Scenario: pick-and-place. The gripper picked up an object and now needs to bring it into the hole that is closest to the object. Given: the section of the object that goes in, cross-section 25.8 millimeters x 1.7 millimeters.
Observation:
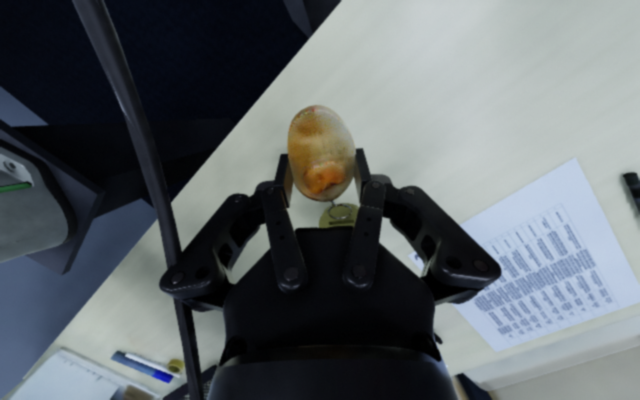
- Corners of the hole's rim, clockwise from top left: (328, 221), (353, 219), (354, 222), (328, 225)
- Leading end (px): (340, 218)
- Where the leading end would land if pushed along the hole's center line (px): (341, 220)

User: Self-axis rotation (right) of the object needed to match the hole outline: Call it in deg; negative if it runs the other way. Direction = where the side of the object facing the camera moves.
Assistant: -1
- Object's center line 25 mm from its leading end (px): (338, 205)

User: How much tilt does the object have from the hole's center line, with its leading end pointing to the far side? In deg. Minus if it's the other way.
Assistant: 0

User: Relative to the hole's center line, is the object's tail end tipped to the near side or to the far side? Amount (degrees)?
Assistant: 0°
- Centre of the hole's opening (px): (341, 222)

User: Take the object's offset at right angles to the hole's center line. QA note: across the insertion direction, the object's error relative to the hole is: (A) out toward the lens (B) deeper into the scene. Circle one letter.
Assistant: B

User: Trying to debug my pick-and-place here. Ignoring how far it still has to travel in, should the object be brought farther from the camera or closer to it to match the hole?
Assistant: Closer
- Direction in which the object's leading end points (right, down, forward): [0.15, 0.62, 0.77]
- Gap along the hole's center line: 3.9 mm

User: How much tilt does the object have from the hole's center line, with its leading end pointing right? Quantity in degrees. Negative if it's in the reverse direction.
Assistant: -1
